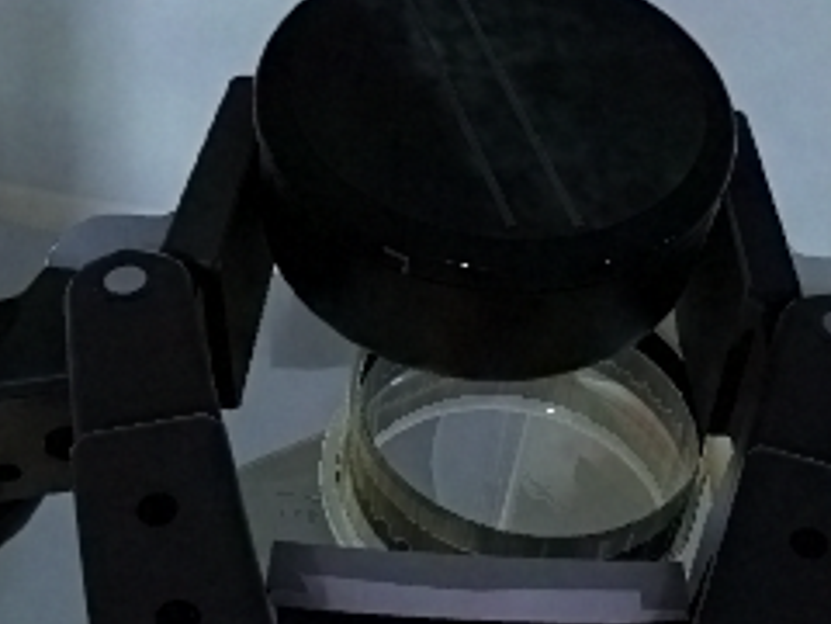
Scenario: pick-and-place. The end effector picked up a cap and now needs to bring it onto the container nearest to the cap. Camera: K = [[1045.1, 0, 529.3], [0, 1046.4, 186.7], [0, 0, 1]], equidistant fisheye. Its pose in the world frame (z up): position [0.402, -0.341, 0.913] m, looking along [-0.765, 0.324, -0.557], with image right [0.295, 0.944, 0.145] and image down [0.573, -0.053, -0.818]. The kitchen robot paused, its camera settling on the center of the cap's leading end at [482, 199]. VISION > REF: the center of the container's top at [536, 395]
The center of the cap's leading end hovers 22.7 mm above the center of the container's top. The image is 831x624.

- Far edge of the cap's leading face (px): [512, 63]
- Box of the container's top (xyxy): [348, 276, 718, 547]
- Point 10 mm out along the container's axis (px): [548, 339]
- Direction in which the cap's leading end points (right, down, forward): [-0.14, 0.69, 0.71]
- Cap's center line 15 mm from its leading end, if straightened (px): [497, 94]
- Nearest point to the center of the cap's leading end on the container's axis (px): [565, 259]
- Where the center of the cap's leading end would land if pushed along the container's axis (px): [462, 334]

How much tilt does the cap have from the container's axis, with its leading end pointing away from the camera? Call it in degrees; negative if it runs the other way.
11

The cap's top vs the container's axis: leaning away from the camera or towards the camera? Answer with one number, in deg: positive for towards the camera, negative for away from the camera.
11

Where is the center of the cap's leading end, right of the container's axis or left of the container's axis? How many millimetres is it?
Left, 11 mm

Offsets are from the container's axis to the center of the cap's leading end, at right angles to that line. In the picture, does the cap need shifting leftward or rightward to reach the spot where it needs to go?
It needs shifting rightward.

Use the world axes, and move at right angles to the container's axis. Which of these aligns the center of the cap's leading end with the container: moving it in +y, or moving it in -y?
+y

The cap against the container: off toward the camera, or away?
away

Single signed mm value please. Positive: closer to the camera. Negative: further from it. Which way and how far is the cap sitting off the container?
-9

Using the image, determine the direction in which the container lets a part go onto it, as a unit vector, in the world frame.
[0.00, 0.00, -1.00]

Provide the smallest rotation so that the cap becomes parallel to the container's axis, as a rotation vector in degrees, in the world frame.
[-4, -11, 0]

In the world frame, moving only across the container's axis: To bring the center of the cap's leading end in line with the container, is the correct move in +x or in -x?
+x

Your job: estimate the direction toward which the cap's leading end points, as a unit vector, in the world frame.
[-0.19, 0.06, -0.98]
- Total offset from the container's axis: 14 mm
